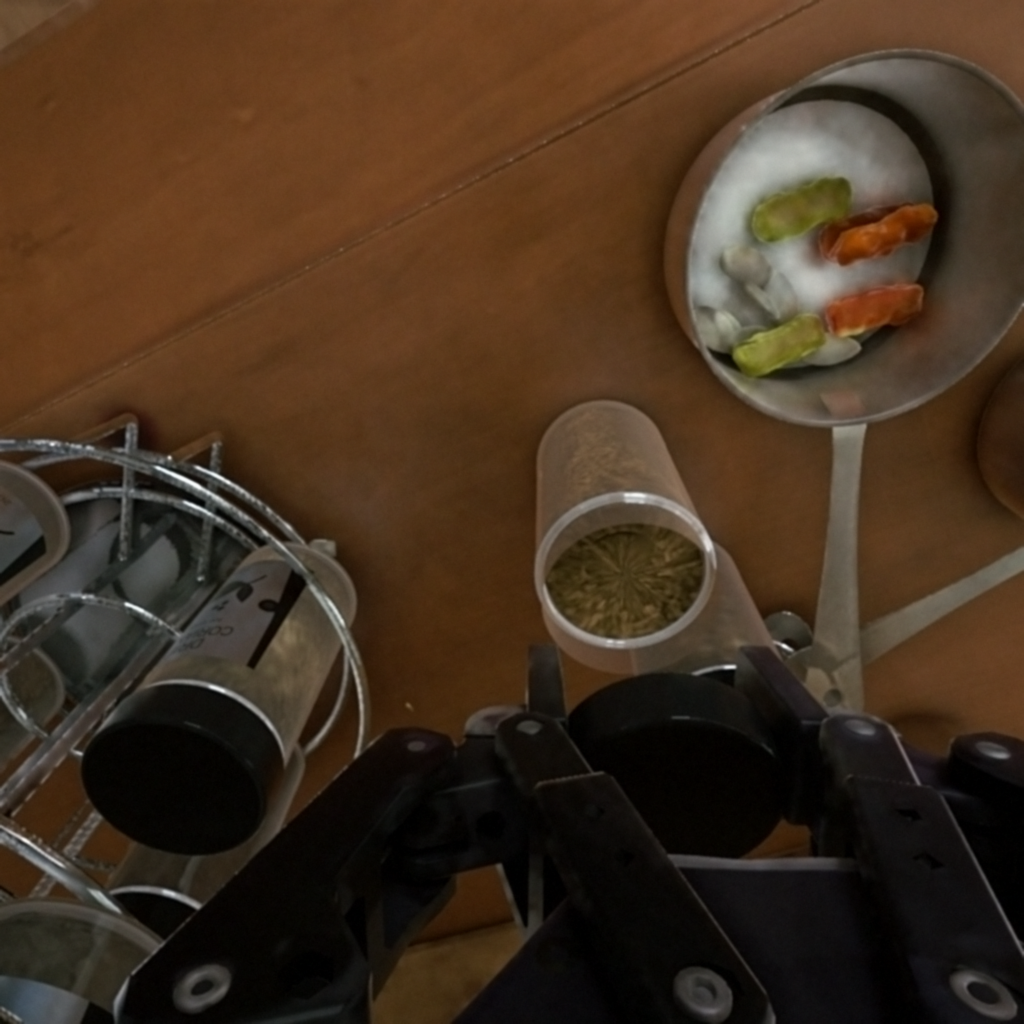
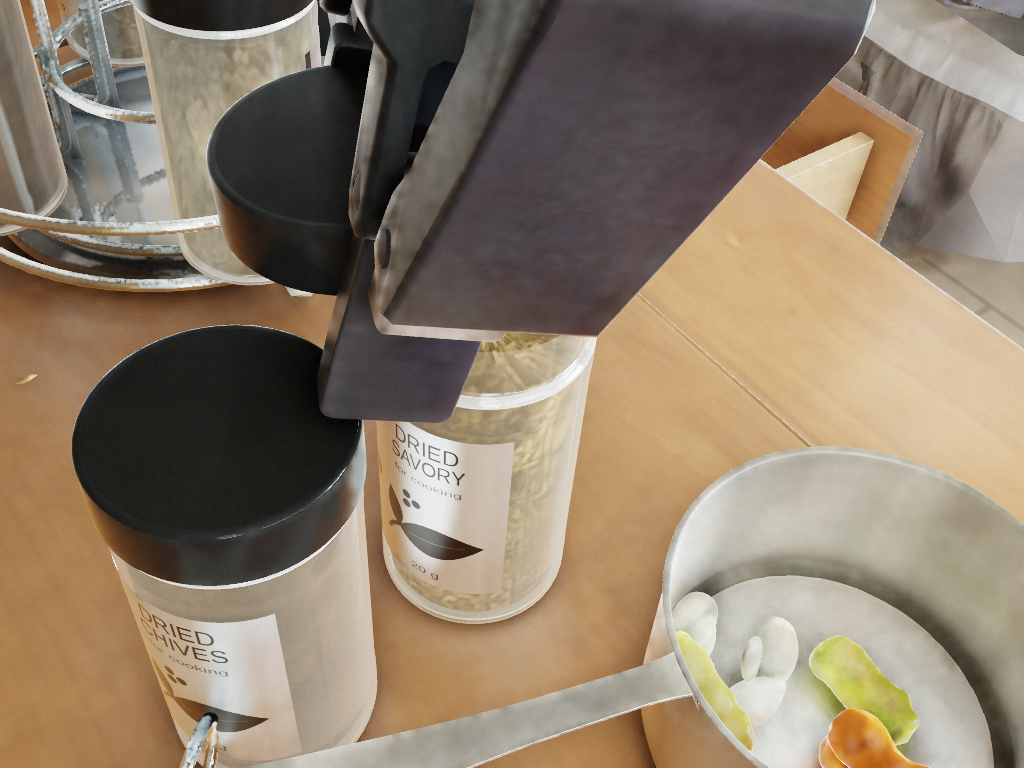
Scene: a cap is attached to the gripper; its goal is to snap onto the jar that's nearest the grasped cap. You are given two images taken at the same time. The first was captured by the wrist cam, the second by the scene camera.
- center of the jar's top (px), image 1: (625, 577)
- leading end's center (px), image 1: (661, 754)
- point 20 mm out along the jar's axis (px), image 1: (635, 626)
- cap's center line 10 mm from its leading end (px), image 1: (668, 793)
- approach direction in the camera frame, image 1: [0.04, -0.43, 0.90]
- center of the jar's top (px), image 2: (484, 317)
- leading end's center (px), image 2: (360, 203)
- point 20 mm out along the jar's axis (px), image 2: (489, 235)
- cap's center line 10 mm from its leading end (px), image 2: (354, 151)
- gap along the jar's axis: 33.3 mm
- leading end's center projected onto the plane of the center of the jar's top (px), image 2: (369, 348)
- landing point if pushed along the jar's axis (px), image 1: (640, 655)

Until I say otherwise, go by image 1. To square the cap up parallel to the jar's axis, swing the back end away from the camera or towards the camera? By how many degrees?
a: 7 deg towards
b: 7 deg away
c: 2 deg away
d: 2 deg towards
d

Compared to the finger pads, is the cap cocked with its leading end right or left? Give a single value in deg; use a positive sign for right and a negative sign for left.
1

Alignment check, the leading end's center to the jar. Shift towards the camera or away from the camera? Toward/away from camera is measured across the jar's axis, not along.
towards

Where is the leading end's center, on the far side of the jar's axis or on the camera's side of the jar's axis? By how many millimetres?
23.2 mm to the far side

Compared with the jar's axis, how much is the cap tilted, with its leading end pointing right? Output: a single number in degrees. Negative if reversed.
1
